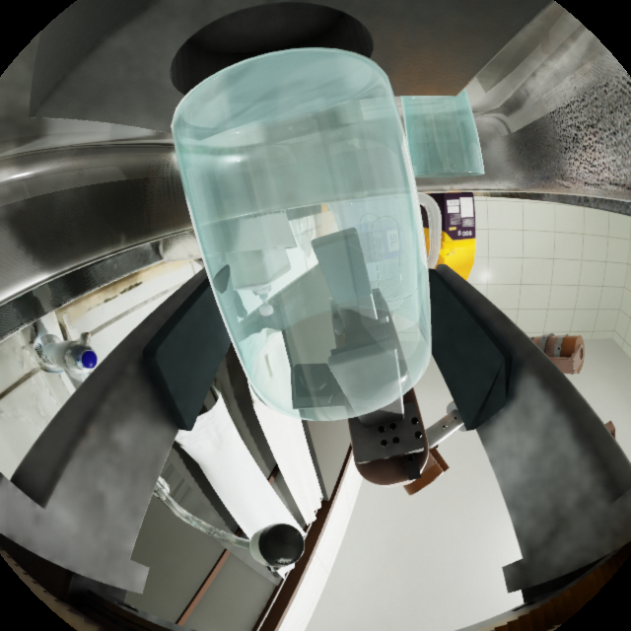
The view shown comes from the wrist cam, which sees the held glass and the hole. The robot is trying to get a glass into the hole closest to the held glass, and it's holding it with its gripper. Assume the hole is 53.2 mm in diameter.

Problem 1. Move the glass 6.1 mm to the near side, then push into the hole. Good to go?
No. That move goes the wrong way. Tilt the glass's tail end 4° left and 4° to the near side, pivoting on its leading end. Shift the glass 6.1 mm to the far side. Then push it straight in.
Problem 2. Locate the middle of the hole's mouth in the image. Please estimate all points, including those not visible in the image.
[272, 64]
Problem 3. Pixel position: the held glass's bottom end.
[277, 95]
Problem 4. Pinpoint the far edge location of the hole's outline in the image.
[278, 99]
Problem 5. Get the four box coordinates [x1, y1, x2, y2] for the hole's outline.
[170, 2, 373, 103]
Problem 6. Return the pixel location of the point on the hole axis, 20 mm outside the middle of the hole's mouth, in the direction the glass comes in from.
[283, 126]
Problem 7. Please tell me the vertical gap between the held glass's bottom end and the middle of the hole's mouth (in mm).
13.4
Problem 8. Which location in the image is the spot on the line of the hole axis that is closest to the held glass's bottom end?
[279, 104]
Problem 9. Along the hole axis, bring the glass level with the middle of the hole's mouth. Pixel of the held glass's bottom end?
[270, 53]
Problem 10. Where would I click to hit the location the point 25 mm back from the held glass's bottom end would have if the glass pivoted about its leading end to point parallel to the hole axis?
[294, 191]
